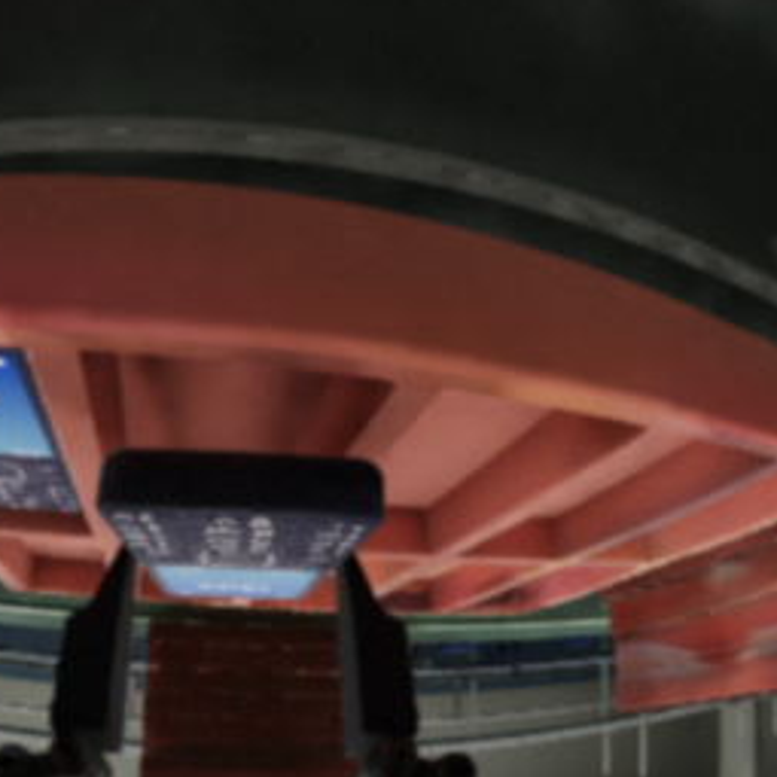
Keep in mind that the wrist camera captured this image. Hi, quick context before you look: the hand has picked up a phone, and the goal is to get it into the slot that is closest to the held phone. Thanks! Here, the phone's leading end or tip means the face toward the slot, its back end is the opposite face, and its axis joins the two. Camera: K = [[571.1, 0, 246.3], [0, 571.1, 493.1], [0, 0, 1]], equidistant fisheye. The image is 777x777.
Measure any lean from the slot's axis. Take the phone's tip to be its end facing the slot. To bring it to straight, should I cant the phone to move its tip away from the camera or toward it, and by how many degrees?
Tip away from the camera, 3°

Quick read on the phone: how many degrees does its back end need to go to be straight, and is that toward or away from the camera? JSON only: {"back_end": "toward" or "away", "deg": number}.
{"back_end": "toward", "deg": 3}

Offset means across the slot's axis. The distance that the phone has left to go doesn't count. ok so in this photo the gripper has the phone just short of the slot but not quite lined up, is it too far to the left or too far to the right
too far to the right

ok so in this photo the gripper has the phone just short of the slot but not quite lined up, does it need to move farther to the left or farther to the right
farther to the left

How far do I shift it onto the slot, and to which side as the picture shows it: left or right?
8.3 mm to the left
